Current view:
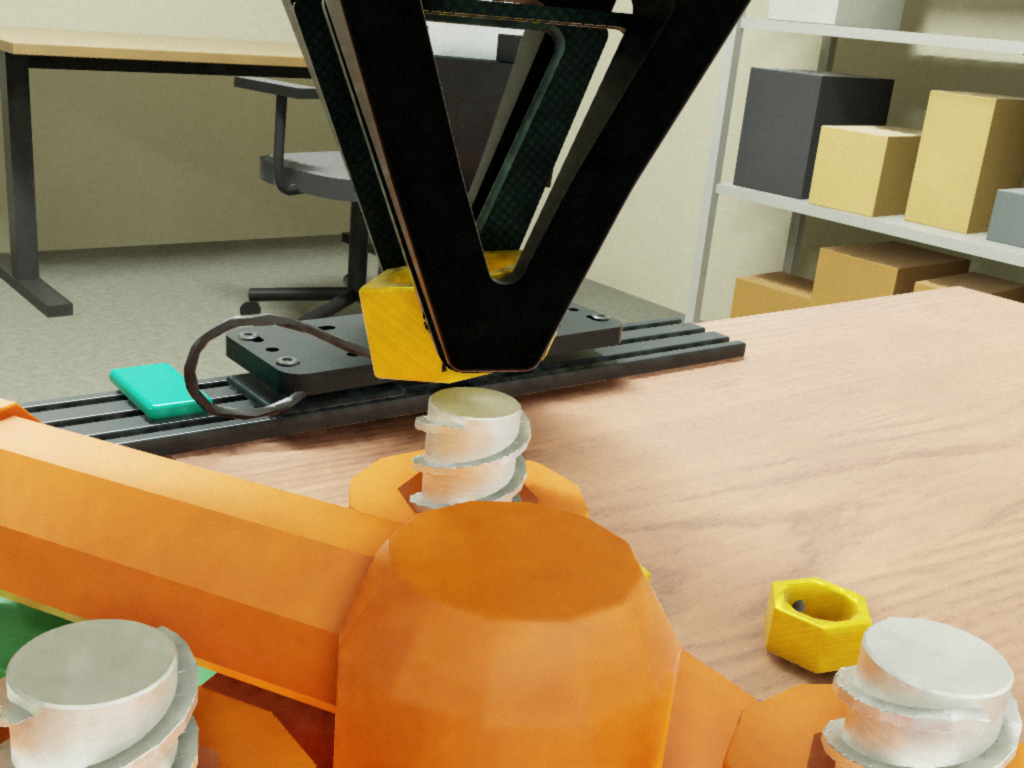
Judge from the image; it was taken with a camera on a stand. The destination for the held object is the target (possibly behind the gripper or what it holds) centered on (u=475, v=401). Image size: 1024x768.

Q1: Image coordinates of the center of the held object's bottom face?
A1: x=468, y=357

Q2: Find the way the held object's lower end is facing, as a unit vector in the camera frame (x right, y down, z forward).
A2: [0.15, 0.95, 0.26]

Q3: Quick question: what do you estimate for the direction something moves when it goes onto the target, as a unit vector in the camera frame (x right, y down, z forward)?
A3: [-0.09, 0.94, 0.32]

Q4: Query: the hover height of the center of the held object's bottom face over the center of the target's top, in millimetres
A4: 5.8 mm

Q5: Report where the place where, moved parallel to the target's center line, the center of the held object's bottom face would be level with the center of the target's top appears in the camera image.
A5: x=466, y=388

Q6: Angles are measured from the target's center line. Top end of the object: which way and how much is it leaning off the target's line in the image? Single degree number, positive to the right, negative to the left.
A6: -14°

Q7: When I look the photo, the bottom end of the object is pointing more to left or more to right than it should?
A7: right

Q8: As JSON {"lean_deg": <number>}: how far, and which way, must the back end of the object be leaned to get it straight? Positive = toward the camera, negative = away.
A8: {"lean_deg": 4}

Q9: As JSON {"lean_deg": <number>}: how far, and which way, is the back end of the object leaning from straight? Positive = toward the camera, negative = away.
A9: {"lean_deg": -4}

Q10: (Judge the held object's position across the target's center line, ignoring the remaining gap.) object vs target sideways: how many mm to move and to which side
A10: 1.8 mm, right

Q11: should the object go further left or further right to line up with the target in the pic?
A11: further right

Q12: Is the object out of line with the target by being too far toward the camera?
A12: No

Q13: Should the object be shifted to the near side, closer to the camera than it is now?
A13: Yes

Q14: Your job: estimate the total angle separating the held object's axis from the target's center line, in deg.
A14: 14 degrees
